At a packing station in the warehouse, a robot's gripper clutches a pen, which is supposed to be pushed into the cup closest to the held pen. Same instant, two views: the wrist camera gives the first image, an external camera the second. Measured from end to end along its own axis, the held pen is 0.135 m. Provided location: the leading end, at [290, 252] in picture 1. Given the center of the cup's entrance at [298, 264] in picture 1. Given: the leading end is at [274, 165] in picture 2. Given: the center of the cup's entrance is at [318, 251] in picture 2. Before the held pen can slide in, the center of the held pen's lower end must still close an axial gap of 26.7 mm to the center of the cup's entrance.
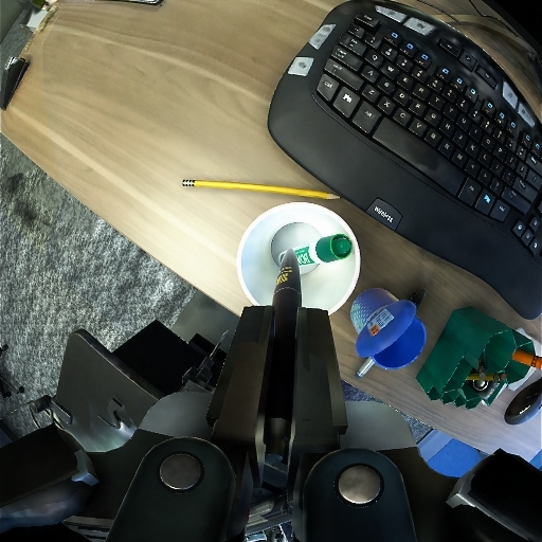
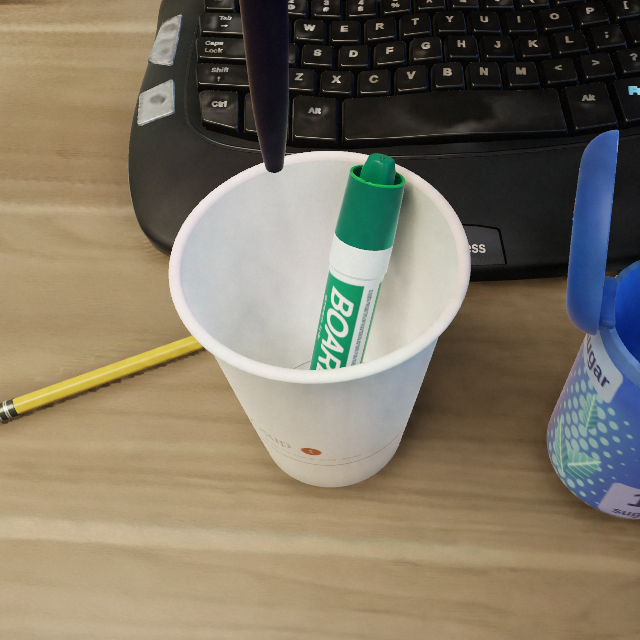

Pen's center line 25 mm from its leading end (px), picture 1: [289, 264]
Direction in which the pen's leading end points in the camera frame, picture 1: [0.08, -0.31, 0.95]
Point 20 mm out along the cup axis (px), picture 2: [314, 202]
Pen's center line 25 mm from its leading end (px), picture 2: [269, 95]
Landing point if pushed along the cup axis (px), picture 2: [283, 233]
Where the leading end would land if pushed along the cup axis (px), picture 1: [291, 247]
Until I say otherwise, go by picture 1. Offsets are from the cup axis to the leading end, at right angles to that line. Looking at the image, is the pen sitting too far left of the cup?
Yes
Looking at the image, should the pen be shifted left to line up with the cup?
No
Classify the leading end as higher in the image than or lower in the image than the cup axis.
Higher
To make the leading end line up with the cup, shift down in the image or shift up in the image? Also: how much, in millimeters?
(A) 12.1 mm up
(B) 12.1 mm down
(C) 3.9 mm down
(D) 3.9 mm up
B
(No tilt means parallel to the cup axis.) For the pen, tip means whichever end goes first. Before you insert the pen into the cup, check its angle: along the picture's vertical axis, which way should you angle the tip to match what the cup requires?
Down
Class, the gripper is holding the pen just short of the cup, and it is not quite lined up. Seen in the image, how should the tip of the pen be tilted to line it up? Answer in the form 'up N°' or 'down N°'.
down 8°
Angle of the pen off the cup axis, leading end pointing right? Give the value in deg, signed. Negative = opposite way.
0
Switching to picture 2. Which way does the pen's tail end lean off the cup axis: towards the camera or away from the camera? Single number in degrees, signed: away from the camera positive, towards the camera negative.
-7
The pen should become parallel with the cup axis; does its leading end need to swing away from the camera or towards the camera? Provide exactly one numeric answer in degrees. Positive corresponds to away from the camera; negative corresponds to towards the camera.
-7
